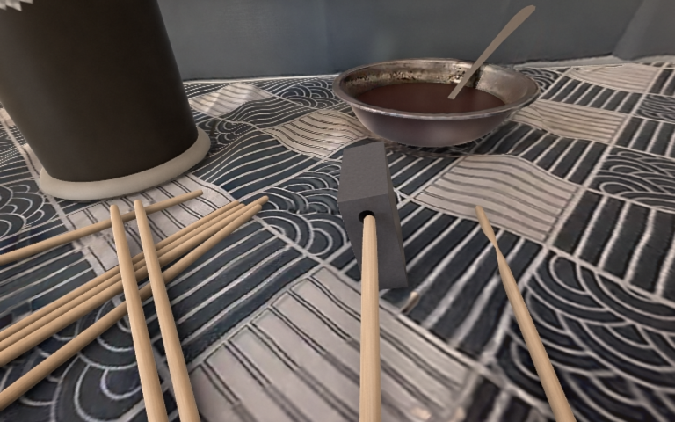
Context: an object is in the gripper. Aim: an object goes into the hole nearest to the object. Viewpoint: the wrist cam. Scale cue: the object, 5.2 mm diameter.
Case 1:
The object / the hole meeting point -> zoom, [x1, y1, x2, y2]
[320, 180, 420, 280]
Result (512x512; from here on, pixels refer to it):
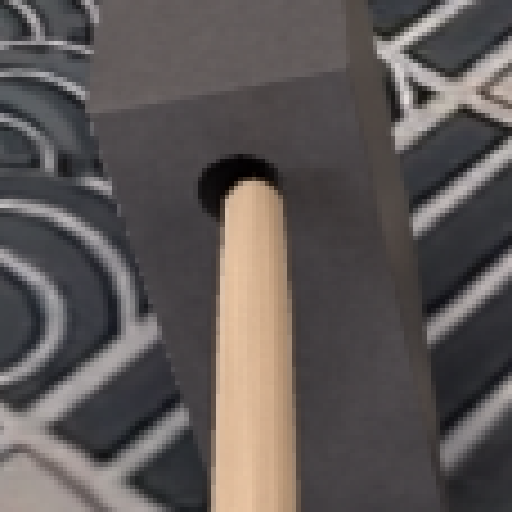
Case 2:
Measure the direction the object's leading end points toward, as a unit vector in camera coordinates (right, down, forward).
[0.06, -0.75, 0.65]
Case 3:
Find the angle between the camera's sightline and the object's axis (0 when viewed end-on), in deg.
50
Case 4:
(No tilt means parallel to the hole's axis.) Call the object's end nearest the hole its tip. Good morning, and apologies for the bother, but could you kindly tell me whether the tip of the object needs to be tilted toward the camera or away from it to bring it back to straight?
Away
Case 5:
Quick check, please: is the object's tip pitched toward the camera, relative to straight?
Yes
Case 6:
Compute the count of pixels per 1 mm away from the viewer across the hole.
11.0
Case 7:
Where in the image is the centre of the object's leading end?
(253, 193)
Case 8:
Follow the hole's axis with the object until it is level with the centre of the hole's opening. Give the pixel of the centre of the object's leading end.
(253, 168)
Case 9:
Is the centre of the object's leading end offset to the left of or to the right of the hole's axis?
Right
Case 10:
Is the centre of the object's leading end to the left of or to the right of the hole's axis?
Right
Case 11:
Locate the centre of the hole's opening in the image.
(241, 190)
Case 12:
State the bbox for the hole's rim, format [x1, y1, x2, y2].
[196, 154, 286, 226]
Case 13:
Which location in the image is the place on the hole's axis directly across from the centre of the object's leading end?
(241, 216)
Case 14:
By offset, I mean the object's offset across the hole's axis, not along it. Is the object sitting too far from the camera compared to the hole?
No
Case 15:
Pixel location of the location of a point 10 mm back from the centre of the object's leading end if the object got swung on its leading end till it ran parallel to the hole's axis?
(254, 289)
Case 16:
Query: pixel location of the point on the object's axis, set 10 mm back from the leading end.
(254, 310)
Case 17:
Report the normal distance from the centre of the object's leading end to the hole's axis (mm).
2
